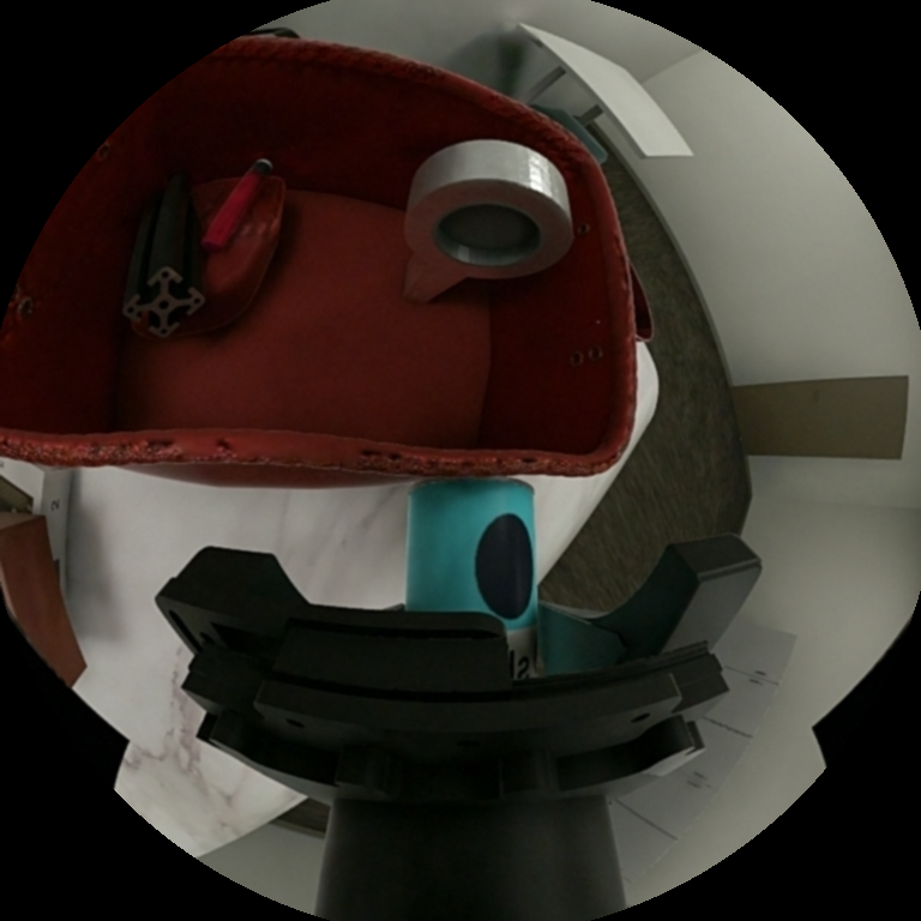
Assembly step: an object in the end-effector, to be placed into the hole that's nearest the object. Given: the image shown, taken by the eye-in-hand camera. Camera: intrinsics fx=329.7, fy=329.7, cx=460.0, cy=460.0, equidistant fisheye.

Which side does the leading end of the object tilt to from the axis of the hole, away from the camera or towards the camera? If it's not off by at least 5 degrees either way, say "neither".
away
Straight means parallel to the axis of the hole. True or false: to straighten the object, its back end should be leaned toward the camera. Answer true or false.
false
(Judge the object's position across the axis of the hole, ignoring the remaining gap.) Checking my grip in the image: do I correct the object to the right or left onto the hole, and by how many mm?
Right, 3.5 mm
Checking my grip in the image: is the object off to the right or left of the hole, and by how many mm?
Left, 3.5 mm
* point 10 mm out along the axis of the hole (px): [487, 250]
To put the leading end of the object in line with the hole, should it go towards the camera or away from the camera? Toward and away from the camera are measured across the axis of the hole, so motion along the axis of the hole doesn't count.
away
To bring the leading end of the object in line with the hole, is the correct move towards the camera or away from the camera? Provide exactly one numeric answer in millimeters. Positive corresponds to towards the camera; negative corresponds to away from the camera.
-7.4
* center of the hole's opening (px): [488, 238]
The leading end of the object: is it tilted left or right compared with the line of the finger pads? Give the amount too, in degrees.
right, 1 degree
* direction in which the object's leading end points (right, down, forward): [0.01, -0.94, 0.35]
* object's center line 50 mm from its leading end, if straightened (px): [466, 586]
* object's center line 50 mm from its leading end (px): [471, 594]
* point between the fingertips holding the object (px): [468, 610]
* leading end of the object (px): [471, 493]
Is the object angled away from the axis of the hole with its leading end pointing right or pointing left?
left
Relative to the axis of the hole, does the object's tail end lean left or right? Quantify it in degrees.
right, 3 degrees
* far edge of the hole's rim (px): [487, 265]
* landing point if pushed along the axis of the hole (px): [482, 231]
